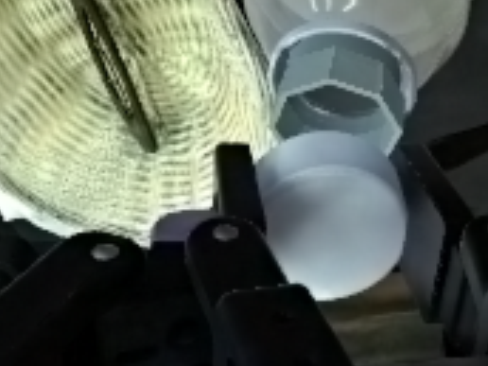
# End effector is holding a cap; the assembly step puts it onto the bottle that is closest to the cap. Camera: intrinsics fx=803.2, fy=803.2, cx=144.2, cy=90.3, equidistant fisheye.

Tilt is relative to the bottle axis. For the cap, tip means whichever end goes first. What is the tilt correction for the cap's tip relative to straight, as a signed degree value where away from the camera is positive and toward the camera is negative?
-16°
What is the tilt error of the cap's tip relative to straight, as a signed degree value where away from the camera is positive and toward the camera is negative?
+16°
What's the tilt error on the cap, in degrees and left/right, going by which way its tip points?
11° left
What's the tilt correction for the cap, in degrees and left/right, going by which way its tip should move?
11° right
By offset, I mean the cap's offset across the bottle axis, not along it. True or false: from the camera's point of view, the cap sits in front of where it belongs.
False
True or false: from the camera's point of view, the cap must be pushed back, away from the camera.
False
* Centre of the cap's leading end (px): (320, 199)
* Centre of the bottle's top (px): (334, 130)
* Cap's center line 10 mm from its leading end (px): (325, 228)
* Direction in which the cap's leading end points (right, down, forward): [0.09, -0.47, 0.88]
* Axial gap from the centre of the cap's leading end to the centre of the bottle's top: 10 mm
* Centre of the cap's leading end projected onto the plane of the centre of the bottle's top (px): (327, 163)
